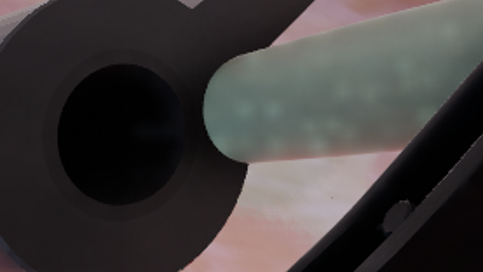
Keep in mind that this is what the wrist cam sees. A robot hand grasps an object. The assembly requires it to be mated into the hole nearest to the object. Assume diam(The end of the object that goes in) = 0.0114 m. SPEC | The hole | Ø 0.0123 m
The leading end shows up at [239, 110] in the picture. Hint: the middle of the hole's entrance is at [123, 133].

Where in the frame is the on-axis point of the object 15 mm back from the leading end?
[345, 91]
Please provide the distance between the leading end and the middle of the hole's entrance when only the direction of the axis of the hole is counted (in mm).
4.0
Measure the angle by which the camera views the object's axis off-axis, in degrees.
36.1
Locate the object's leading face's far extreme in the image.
[281, 101]
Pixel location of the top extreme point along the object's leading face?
[232, 57]
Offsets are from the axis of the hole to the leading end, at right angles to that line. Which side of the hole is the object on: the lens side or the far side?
the far side
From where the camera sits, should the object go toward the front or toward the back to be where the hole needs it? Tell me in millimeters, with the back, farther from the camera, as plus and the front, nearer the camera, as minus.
-9.5 mm
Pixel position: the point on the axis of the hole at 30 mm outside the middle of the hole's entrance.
[327, 91]
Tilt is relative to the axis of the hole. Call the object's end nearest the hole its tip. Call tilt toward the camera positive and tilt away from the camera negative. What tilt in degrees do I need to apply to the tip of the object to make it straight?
-2.6°
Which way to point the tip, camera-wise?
Away from the camera.
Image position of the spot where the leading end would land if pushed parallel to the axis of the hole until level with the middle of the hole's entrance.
[216, 115]
